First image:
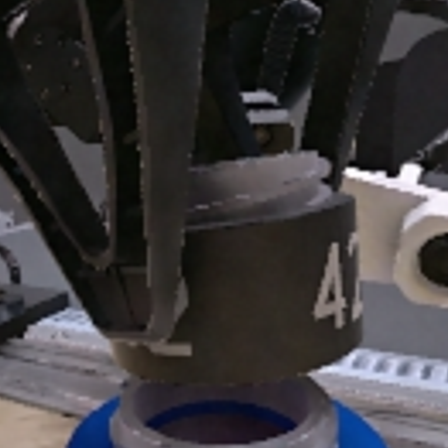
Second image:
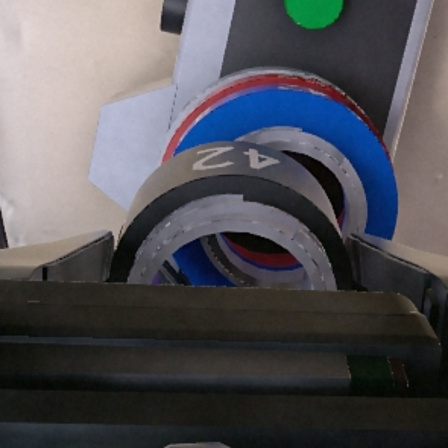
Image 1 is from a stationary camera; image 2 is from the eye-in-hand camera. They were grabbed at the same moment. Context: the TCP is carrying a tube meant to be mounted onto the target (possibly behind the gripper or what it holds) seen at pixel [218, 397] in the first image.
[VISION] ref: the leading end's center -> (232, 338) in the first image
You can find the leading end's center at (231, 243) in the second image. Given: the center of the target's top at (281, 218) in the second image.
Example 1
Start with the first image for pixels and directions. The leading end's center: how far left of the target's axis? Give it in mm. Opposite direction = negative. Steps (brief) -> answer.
Leading end at (232, 338), target at (218, 397)
Gap along the axis ≈ 7.2 mm
Pushed straight on, it lands at (232, 370)
Its miss has a component of 15.3 px right
Scale that way ≈ 5.11 px/mm
Offset = 15.3 / 5.11 = 3.0 mm
So: -3.0
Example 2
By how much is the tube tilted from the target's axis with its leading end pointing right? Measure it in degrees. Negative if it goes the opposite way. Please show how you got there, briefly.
Leading end at (232, 338)
30 mm back along its center line: (215, 191)
If it were straight, that would be at (228, 191)
The difference has a component of 12.8 px left
At about 5.25 px/mm, that's 12.8 / 5.25 = 2.4 mm
Its tail end leans asin(2.4 / 30) = 5° that way, so its leading end points right
So: +5
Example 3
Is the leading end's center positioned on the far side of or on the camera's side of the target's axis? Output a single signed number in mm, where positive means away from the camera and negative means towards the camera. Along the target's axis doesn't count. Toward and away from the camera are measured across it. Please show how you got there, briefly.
The first image: leading end at (232, 338), target at (218, 397)
The second image: leading end at (231, 243), target at (281, 218)
Let g be the gap along the axis, d the offset away from the first image's camera, and s the offset to the right in the first image
s ≈ 3.0 mm
In the first image it looks 12.0 mm out along the axis: 0.89 g + 0.45 d - 0.01 s = 12.0
In the second image it looks -12.6 mm across the axis (right is positive): -0.93 d - 0.37 s = -12.6
Solving: g = 7.3 mm, d = 12.4 mm
So: +12.4
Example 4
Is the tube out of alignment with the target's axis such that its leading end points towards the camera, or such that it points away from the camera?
Towards
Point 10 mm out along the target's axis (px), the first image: (216, 347)
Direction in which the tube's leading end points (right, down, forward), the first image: [0.14, 0.97, 0.20]
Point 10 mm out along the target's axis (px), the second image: (283, 229)
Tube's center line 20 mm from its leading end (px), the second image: (231, 278)
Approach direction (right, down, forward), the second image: [-0.05, -0.21, 0.98]
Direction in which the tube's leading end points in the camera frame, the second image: [-0.06, -0.29, 0.95]
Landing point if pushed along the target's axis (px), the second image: (231, 234)
